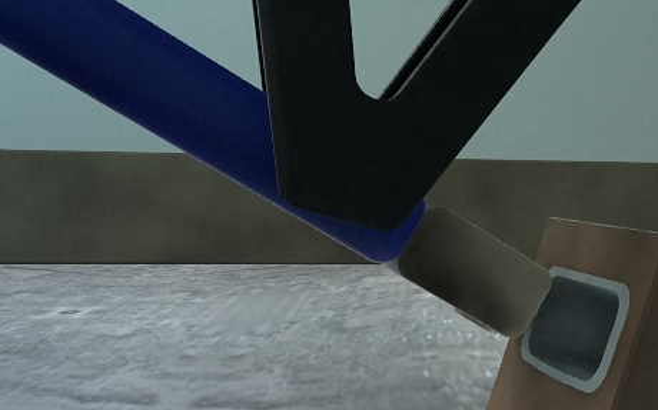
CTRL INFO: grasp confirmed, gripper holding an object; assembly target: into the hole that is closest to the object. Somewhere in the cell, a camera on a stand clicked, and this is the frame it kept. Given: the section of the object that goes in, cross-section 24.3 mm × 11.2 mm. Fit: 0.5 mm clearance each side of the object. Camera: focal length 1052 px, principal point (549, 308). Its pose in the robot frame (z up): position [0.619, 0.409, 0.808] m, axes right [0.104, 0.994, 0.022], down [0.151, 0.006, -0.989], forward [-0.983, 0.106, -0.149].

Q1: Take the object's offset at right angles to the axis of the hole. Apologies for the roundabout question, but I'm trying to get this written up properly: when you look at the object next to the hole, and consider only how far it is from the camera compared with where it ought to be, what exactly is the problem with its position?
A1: It's too far from the camera

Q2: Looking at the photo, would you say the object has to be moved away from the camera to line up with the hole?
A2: No

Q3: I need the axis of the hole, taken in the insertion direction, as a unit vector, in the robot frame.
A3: [-0.24, 0.92, -0.32]

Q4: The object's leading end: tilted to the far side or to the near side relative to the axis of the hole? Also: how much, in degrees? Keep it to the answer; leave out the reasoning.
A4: 5° to the near side

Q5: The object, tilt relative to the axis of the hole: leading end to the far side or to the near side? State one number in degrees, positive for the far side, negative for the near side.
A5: -5

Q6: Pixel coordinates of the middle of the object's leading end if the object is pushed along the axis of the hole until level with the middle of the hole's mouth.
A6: (548, 313)

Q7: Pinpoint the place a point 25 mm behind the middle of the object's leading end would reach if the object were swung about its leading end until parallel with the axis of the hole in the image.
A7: (348, 249)

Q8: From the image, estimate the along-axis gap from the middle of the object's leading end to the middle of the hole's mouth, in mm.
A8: 4.9

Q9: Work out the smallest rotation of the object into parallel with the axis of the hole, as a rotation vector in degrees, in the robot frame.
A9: [12, 5, 5]

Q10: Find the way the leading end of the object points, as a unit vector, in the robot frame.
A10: [-0.13, 0.85, -0.51]

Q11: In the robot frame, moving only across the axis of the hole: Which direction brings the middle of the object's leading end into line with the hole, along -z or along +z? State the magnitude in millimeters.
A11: 0.3 mm -z

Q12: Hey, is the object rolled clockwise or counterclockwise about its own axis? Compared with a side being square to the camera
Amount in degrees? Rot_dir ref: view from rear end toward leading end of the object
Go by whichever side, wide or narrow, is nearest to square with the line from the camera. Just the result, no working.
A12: 2° counterclockwise

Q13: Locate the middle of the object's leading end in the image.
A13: (517, 304)

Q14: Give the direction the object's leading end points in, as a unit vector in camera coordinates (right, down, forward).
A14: [0.82, 0.50, 0.29]

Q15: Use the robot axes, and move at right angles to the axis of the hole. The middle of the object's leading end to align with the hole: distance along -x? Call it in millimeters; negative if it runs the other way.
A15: -8.3

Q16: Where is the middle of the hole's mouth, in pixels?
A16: (570, 325)

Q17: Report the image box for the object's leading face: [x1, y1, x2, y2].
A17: [485, 266, 557, 342]

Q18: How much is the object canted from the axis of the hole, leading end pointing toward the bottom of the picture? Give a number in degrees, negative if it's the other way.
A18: 13

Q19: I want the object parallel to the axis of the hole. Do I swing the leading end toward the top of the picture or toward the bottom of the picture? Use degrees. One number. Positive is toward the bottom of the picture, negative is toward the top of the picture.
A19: -13

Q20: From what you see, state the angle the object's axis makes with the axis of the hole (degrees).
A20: 14
